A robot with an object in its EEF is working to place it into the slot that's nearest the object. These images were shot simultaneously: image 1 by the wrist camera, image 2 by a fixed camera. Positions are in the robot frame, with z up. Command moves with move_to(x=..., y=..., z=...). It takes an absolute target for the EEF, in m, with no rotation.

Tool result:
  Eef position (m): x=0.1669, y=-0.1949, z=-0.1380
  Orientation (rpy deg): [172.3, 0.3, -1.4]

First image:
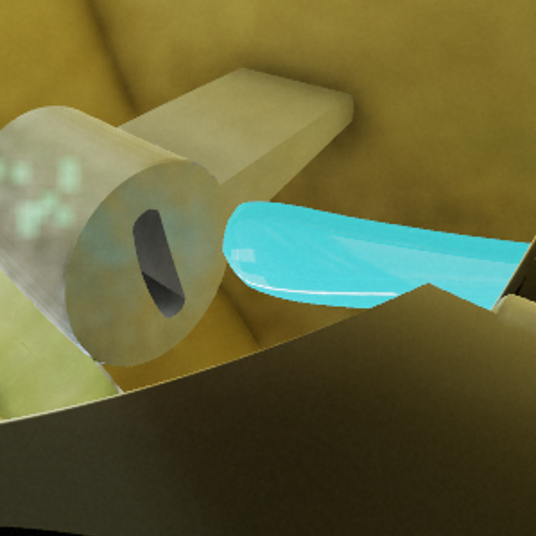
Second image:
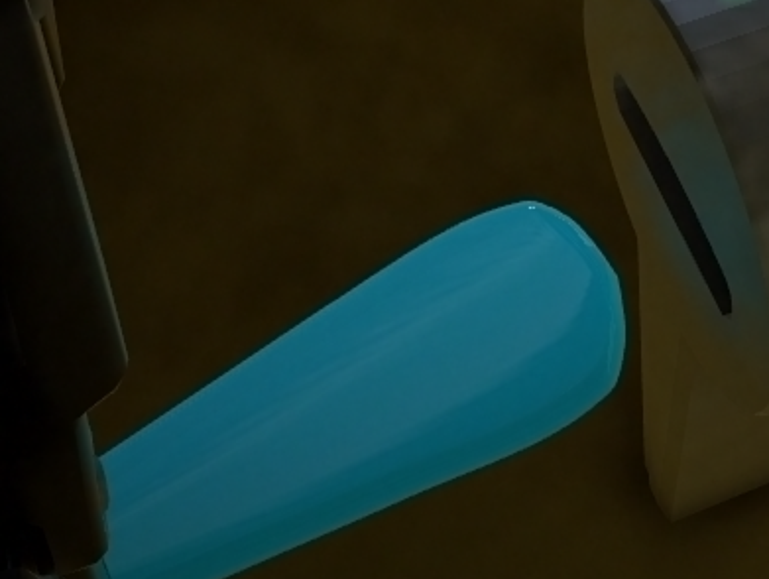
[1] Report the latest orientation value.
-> [172.3, 0.3, -1.4]
